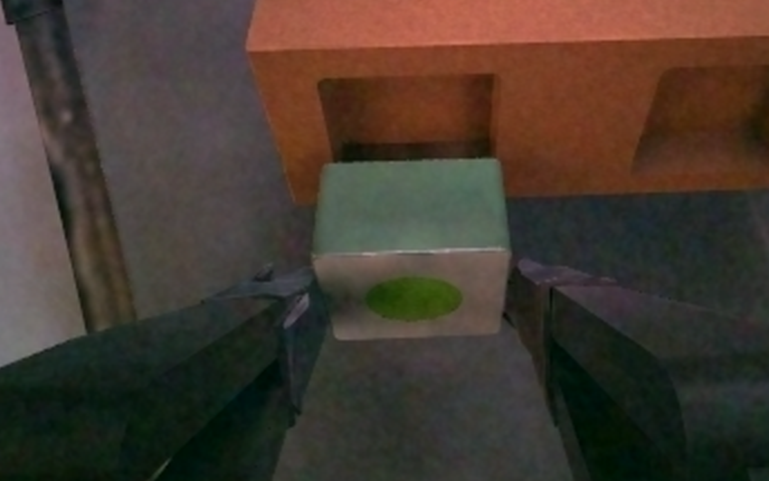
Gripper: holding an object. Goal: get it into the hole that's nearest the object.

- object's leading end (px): [414, 209]
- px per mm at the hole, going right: 4.4
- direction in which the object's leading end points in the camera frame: [-0.04, -0.73, 0.68]
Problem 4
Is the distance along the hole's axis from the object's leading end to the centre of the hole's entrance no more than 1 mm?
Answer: no
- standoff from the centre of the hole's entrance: 13.0 mm
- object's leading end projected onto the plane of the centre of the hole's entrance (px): [414, 162]
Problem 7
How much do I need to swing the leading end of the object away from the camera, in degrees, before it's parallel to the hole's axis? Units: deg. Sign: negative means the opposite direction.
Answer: -0.7
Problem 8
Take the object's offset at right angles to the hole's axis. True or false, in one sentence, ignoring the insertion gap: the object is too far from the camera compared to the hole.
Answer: True, it is too far from the camera.
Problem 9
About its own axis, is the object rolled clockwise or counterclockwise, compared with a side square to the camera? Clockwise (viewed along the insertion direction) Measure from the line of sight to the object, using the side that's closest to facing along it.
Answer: counterclockwise
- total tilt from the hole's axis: 0.7°
